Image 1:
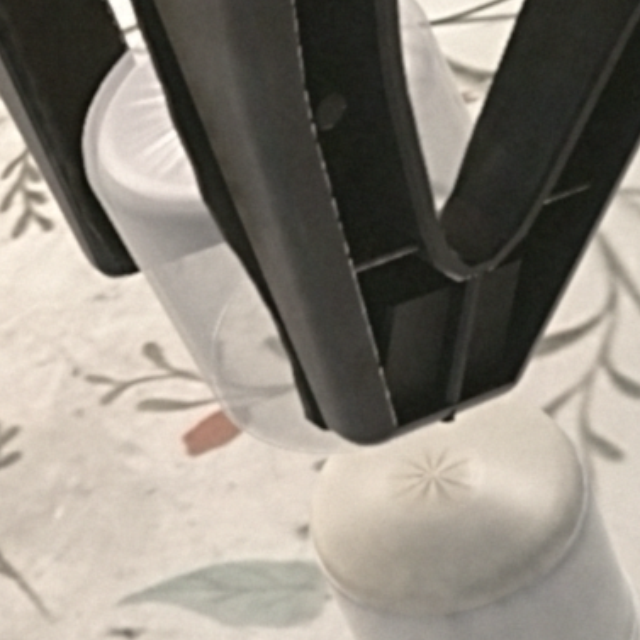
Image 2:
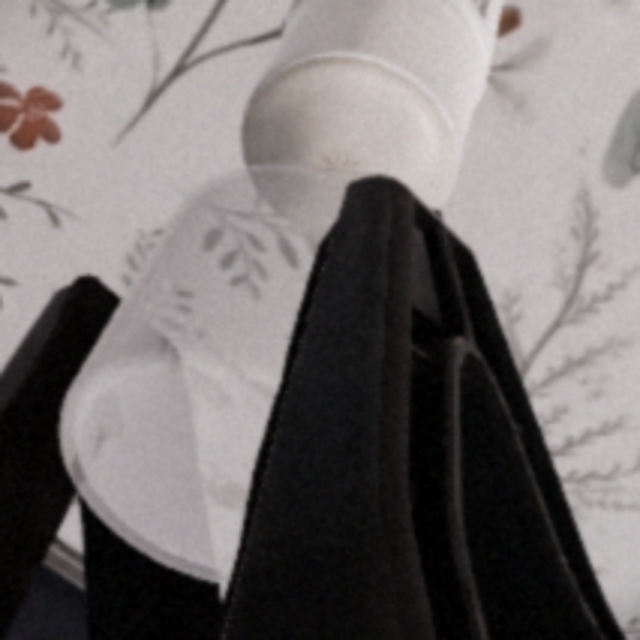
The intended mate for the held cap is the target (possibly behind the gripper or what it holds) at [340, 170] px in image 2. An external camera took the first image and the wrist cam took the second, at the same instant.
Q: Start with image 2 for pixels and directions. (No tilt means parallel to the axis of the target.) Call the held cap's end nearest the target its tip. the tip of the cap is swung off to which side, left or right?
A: right
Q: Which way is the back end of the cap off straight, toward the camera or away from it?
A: Toward the camera, by 3°.
